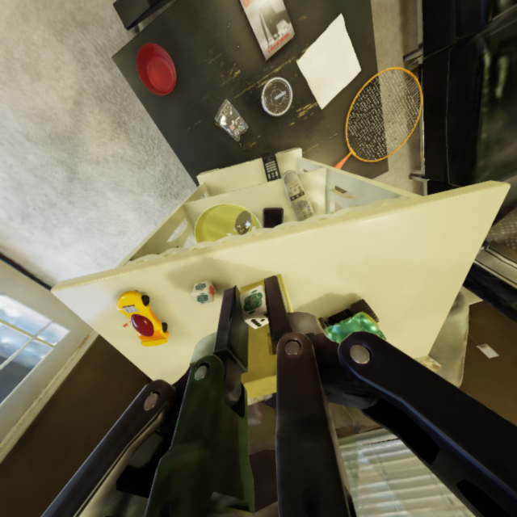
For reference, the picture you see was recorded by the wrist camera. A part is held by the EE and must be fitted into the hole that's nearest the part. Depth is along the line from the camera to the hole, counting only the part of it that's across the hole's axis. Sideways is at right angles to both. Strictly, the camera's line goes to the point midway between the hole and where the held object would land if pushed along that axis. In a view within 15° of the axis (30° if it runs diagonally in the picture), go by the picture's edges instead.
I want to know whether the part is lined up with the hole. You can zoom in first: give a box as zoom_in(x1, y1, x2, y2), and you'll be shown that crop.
zoom_in(220, 280, 320, 380)
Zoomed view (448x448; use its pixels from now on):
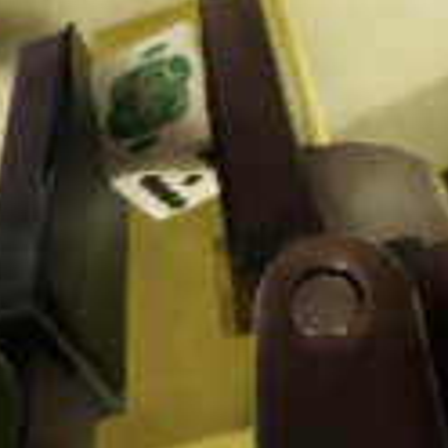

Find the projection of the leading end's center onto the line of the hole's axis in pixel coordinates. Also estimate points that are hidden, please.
x=194, y=141

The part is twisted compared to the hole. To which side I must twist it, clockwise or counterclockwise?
Clockwise

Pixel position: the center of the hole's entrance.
x=267, y=271

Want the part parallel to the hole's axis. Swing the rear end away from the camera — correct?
Yes

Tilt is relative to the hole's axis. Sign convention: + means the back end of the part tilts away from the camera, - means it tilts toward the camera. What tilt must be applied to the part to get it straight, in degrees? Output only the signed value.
+18

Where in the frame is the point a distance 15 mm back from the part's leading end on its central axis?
x=153, y=99

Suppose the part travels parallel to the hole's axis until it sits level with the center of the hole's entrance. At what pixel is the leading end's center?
x=266, y=273

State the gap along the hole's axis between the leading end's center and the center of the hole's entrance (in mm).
32 mm

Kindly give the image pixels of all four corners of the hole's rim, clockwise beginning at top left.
x=210, y=239, x=307, y=209, x=331, y=309, x=222, y=340

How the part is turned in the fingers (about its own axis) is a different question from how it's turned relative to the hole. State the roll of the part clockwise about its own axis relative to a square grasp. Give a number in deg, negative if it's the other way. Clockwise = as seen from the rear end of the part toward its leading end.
-9

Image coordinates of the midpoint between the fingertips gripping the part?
x=164, y=62

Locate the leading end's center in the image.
x=193, y=142

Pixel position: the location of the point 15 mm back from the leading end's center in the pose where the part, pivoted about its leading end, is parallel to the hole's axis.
x=151, y=66

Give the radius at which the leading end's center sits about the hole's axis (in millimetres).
0 mm
